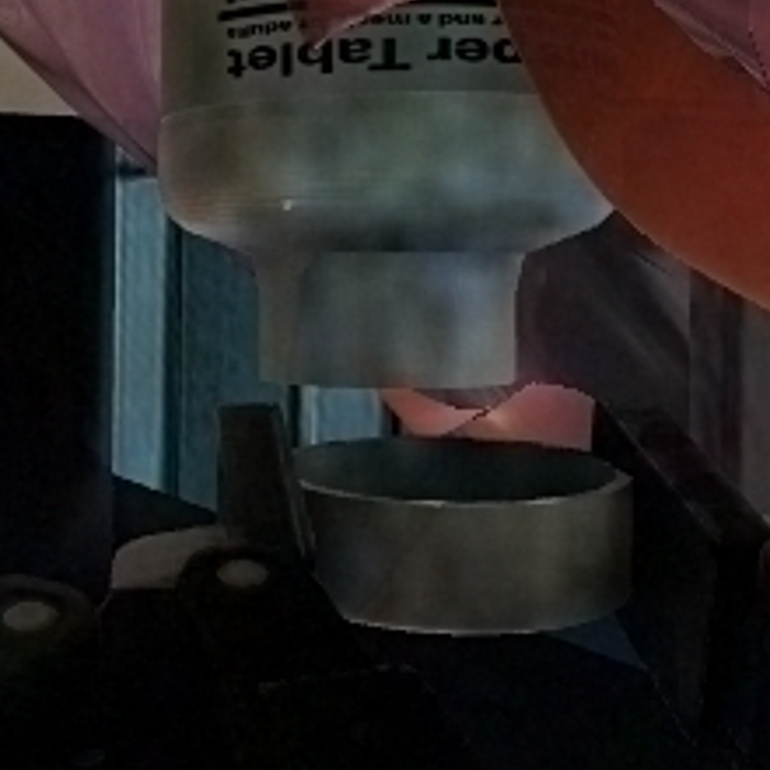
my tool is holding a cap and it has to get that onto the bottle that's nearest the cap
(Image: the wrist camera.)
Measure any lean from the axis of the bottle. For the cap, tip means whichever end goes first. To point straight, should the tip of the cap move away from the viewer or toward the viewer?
away
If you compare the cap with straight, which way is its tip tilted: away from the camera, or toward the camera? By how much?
Toward the camera, 4 degrees
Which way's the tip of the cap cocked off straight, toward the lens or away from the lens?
Toward
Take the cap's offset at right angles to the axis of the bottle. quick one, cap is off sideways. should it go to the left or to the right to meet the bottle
to the left
